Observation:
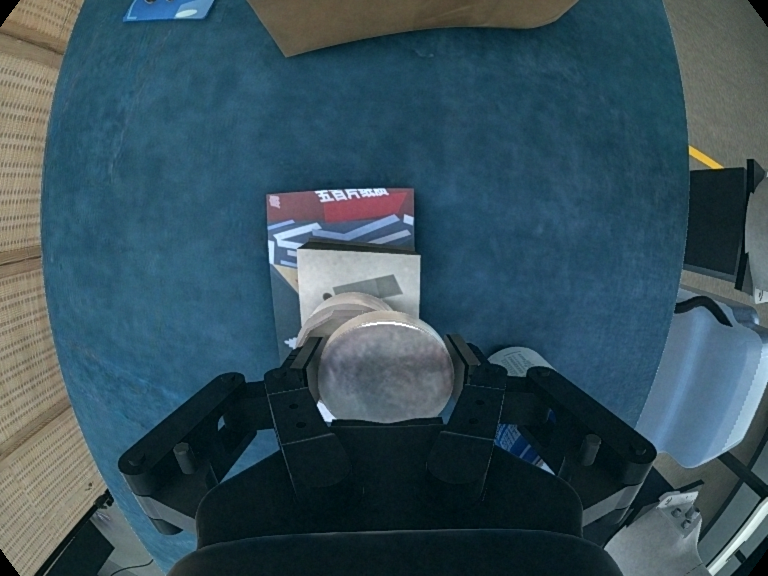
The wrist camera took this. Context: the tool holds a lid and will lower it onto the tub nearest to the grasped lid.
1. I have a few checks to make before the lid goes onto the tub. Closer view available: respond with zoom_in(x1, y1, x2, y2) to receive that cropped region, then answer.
zoom_in(230, 140, 540, 450)
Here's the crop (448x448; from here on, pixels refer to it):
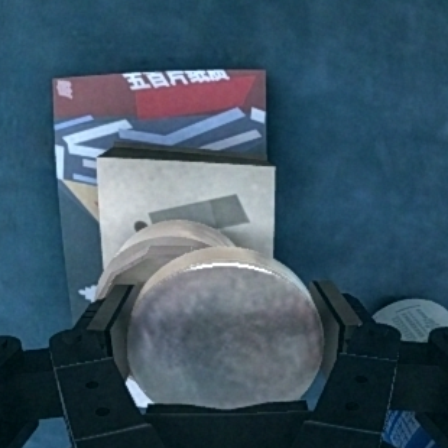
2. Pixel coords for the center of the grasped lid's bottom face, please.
(224, 333)
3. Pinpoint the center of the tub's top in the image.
(170, 328)
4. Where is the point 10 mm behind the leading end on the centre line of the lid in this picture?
(224, 350)
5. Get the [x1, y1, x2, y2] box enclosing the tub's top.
[92, 253, 249, 393]
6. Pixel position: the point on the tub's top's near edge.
(178, 252)
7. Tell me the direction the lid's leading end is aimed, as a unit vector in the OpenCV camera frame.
[-0.01, -0.26, 0.97]
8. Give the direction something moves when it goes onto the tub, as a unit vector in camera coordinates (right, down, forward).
[0.00, -0.21, 0.98]
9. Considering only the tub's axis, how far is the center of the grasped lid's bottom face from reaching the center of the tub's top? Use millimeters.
4.6 mm
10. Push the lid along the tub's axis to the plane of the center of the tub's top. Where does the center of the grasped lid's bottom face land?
(224, 326)
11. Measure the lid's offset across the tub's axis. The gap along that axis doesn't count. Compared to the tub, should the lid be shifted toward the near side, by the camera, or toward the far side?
Toward the far side, 3.0 mm.
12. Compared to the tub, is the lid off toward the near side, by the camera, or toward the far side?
Toward the near side, 3.0 mm.
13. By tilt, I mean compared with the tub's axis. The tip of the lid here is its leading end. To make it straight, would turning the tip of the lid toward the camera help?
No
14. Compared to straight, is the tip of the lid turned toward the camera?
Yes
